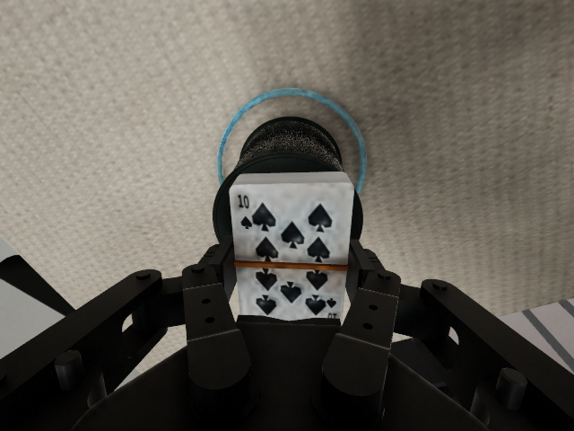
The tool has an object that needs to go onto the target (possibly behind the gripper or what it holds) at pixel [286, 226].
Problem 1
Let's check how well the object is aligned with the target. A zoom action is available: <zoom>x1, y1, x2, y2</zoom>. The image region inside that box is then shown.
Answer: <zoom>90, 60, 420, 390</zoom>
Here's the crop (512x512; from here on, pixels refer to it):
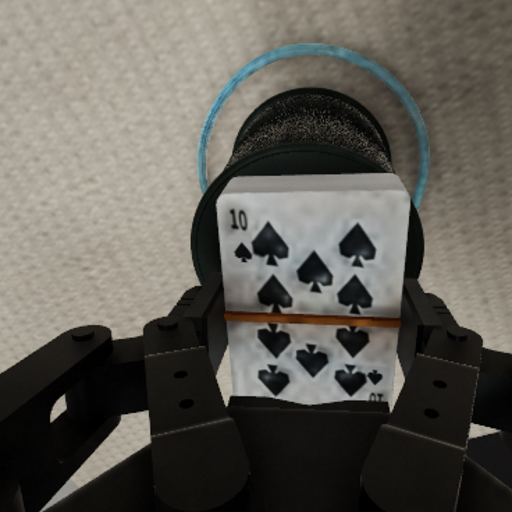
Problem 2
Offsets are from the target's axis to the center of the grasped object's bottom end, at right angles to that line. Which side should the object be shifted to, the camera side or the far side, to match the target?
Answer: The camera side, 7 mm.
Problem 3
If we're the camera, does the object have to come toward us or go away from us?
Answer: toward us
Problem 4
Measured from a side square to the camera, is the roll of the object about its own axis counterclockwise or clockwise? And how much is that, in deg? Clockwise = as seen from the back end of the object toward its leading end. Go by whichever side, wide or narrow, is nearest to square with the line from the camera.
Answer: counterclockwise, 3°
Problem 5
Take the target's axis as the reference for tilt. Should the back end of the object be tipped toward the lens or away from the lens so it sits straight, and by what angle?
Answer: Away from the lens, 5°
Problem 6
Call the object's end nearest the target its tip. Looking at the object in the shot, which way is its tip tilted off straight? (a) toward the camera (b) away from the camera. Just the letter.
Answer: b
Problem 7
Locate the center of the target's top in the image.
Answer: (306, 258)
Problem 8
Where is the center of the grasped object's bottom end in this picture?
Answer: (314, 290)
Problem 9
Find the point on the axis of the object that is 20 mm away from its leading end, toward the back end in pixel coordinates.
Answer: (312, 322)
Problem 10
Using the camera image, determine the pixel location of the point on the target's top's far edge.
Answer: (300, 347)
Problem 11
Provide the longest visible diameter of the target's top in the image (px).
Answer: 235 px
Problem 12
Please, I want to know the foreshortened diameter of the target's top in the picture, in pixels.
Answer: 203 px
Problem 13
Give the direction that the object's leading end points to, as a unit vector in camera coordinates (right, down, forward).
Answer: [0.04, -0.40, 0.91]
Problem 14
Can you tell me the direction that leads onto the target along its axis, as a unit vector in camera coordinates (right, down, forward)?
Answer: [0.04, -0.48, 0.88]
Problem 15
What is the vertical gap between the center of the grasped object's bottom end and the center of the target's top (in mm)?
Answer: 9 mm
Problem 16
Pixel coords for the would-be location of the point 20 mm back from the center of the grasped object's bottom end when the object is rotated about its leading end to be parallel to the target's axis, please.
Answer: (312, 326)
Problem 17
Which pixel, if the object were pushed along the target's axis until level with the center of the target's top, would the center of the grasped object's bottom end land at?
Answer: (314, 276)
